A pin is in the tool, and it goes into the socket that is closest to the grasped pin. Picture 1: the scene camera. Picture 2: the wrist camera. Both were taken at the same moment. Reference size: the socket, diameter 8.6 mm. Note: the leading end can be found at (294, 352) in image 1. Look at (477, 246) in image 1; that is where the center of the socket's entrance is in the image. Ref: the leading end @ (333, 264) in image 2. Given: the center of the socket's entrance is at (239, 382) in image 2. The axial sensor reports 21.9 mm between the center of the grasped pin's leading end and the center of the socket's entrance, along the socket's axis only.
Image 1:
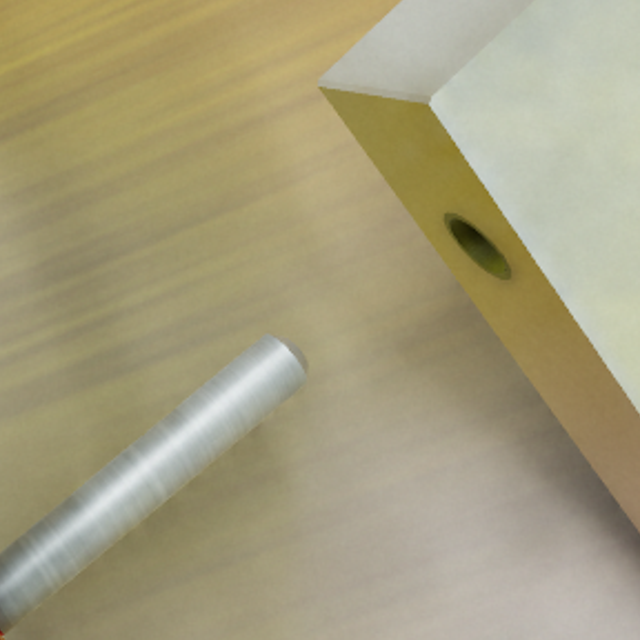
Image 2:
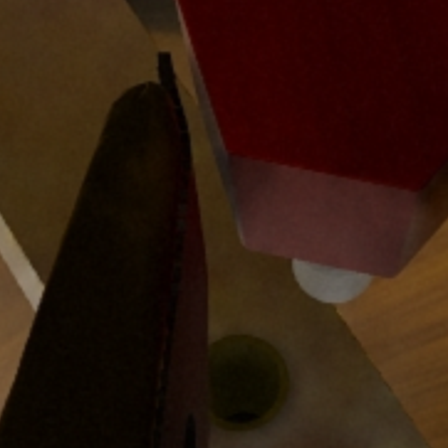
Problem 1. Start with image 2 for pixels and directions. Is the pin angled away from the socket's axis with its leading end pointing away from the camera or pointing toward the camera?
away
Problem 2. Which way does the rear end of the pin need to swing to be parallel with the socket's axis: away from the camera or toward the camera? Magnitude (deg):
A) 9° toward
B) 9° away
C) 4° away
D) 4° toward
B
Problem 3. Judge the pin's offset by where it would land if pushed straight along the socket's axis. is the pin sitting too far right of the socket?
yes
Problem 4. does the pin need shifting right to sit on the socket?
no
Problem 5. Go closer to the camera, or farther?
Closer.
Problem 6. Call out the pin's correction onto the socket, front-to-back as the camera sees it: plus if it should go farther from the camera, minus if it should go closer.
-6 mm
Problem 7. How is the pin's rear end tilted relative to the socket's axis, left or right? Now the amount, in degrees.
left, 1°
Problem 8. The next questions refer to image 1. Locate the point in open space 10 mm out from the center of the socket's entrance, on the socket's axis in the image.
(412, 306)
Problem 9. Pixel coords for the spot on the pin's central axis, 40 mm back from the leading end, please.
(44, 558)
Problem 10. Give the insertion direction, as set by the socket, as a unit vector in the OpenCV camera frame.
[0.73, -0.68, -0.05]
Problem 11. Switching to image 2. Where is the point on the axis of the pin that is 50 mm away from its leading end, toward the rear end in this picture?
(345, 139)
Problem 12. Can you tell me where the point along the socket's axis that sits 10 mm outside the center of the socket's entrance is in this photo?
(238, 357)
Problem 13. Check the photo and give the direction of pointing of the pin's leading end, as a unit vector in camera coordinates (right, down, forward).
[-0.03, 0.32, 0.95]
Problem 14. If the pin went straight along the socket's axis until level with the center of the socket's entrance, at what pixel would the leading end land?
(327, 328)
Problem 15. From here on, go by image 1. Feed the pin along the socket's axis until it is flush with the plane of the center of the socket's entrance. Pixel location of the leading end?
(426, 228)
